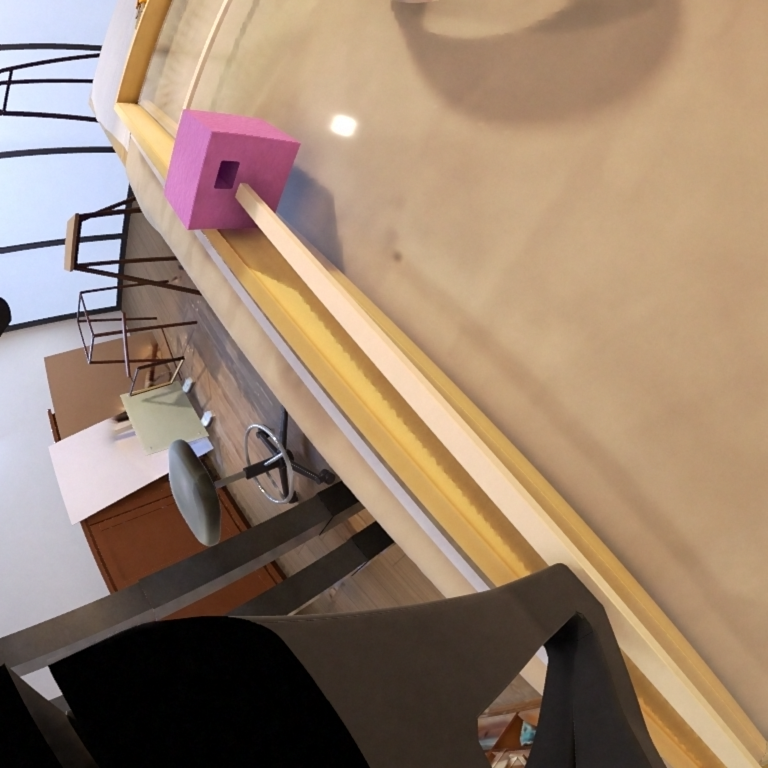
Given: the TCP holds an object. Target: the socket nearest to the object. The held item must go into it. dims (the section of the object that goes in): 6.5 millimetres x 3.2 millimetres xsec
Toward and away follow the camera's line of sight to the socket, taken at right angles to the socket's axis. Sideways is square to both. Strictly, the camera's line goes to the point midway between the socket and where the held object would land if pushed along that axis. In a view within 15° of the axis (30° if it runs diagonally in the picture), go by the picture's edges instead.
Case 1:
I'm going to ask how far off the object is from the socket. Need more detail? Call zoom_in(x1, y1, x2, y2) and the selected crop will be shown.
zoom_in(190, 140, 290, 240)
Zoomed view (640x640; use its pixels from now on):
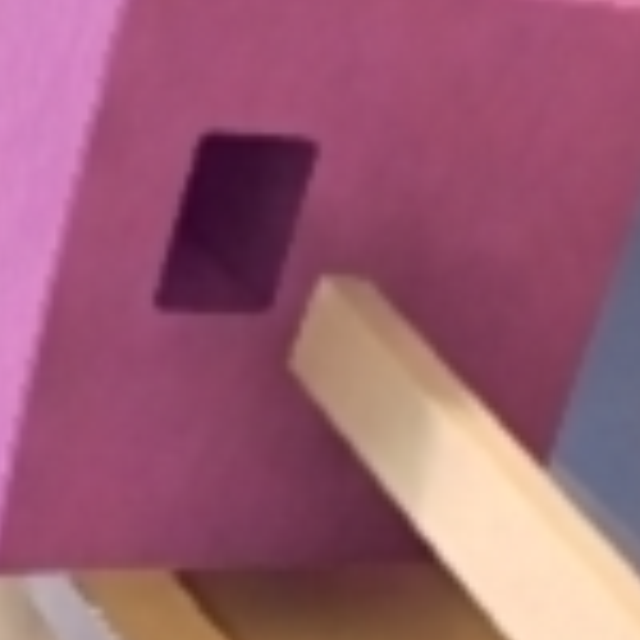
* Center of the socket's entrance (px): x=235, y=224
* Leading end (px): x=328, y=323
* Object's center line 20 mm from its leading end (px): x=472, y=472
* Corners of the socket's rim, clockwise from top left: x=200, y=129, x=322, y=138, x=269, y=315, x=150, y=311
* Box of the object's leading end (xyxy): [286, 272, 370, 373]
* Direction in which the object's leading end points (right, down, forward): [-0.60, -0.70, 0.39]
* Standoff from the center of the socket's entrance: 1.9 mm
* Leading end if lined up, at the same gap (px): x=248, y=236
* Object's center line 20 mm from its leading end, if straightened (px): x=486, y=479
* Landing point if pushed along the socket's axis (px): x=314, y=310

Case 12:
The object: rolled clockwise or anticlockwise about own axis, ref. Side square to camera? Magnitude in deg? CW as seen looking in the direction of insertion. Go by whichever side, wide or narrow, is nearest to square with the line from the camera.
Anticlockwise, 33 degrees

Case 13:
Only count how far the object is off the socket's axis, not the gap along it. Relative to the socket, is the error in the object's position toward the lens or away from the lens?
Away from the lens

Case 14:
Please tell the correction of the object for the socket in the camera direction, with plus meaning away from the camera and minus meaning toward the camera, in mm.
-8.2 mm

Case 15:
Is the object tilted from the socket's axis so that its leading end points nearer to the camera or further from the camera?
Further

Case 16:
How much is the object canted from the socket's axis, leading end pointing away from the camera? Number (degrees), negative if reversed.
+3
